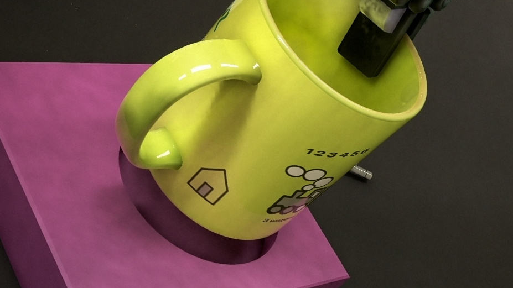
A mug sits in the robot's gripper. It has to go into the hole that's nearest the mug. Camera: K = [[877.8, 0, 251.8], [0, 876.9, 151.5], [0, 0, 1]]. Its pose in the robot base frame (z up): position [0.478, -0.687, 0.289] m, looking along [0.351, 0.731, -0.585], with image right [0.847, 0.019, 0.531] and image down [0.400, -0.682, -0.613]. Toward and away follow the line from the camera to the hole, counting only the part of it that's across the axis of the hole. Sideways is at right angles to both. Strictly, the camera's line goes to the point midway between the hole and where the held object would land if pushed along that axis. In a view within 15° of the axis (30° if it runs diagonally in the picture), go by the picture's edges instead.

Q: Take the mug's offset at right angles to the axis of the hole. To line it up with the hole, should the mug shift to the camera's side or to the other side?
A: the camera's side
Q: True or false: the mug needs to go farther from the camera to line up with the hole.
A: False
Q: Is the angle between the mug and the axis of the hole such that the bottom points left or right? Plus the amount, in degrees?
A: Left, 3°
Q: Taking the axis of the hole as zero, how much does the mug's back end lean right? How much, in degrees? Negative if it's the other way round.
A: 3
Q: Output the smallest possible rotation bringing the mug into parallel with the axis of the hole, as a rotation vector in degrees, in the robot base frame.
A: [-3, -2, 0]
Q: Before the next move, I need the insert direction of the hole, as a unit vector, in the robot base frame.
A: [0.00, 0.00, -1.00]
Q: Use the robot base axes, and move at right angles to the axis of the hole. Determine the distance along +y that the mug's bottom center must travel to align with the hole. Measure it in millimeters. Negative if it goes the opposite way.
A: -10
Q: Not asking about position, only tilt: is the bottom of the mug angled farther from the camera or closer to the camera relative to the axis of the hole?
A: Farther
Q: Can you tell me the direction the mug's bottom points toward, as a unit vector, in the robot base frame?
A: [-0.04, 0.06, -1.00]
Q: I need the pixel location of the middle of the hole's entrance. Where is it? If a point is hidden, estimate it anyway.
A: x=202, y=186
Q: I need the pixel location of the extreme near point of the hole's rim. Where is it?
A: x=160, y=235
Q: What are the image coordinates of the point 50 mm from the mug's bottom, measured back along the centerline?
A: x=280, y=99
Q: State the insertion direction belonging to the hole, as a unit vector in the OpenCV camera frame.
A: [-0.53, 0.61, 0.59]
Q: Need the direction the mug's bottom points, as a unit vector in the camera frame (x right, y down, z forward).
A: [-0.56, 0.56, 0.61]
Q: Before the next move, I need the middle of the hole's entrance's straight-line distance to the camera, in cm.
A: 40.7 cm
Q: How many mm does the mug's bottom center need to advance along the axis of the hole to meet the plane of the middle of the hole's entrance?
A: 8 mm
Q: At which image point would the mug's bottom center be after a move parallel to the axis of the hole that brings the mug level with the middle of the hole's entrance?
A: x=208, y=173
